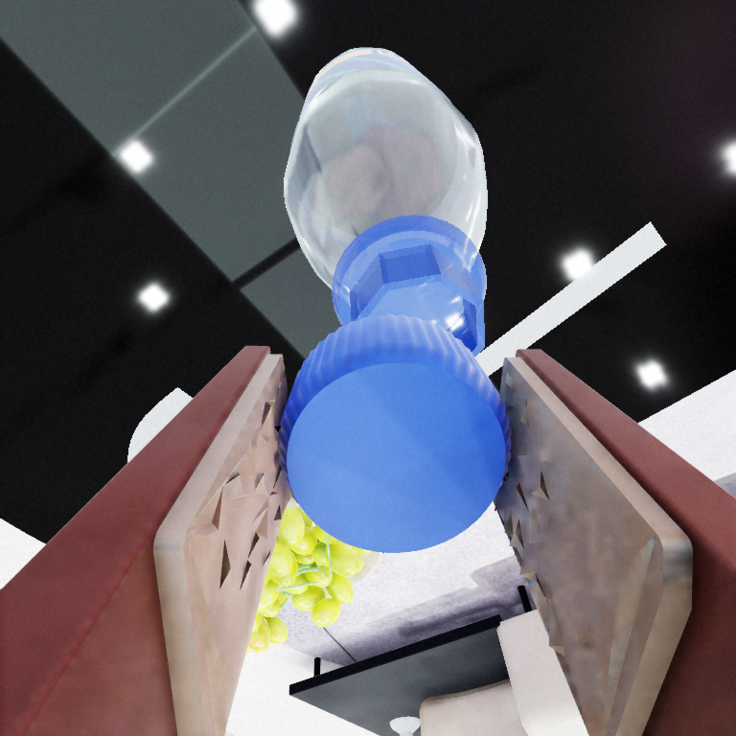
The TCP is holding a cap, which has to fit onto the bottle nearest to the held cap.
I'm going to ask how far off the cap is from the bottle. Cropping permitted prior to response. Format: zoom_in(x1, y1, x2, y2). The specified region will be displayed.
zoom_in(230, 230, 560, 560)
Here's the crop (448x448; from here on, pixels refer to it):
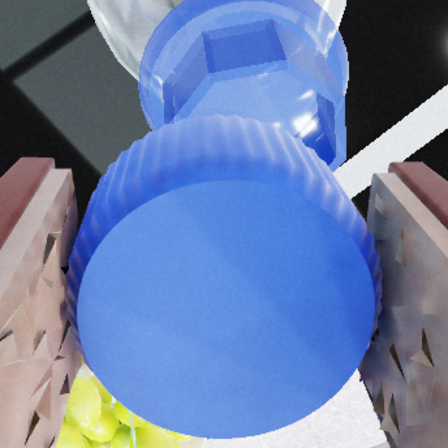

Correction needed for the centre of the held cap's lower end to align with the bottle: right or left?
right

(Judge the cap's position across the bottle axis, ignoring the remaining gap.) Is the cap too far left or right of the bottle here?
left

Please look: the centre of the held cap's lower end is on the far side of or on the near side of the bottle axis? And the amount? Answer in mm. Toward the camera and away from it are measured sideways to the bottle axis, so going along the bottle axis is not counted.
far side, 1 mm

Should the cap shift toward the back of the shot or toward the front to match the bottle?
Toward the front

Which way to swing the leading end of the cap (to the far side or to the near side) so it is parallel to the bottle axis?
near side
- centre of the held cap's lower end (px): (216, 244)
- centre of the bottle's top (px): (257, 144)
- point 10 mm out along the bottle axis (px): (269, 190)
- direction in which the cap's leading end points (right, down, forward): [-0.01, -0.35, 0.94]
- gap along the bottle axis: 17 mm
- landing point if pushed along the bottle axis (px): (206, 160)
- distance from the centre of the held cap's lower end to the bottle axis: 7 mm
